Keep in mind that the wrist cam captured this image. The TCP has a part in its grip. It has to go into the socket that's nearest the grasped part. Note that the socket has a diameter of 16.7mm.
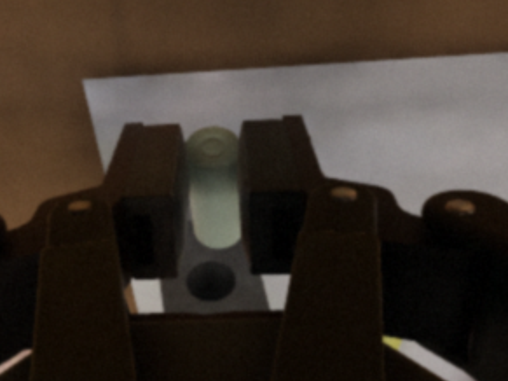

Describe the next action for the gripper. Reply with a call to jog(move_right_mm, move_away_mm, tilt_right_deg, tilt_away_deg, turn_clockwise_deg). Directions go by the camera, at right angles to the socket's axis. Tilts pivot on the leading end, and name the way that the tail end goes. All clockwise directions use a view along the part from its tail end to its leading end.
jog(-3.7, -0.2, 1, 8, 0)
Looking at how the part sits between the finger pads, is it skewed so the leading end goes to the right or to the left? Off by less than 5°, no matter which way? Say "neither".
neither
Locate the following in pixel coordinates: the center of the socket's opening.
[211, 280]
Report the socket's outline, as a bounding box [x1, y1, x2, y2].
[186, 261, 236, 301]
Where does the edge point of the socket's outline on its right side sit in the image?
[236, 279]
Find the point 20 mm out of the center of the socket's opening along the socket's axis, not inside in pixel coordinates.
[207, 242]
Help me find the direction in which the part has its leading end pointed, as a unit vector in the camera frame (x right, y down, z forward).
[0.10, 0.55, 0.83]
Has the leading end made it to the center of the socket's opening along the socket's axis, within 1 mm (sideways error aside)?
no
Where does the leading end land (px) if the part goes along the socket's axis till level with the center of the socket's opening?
[222, 279]
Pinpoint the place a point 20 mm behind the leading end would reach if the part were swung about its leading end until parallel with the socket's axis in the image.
[216, 181]
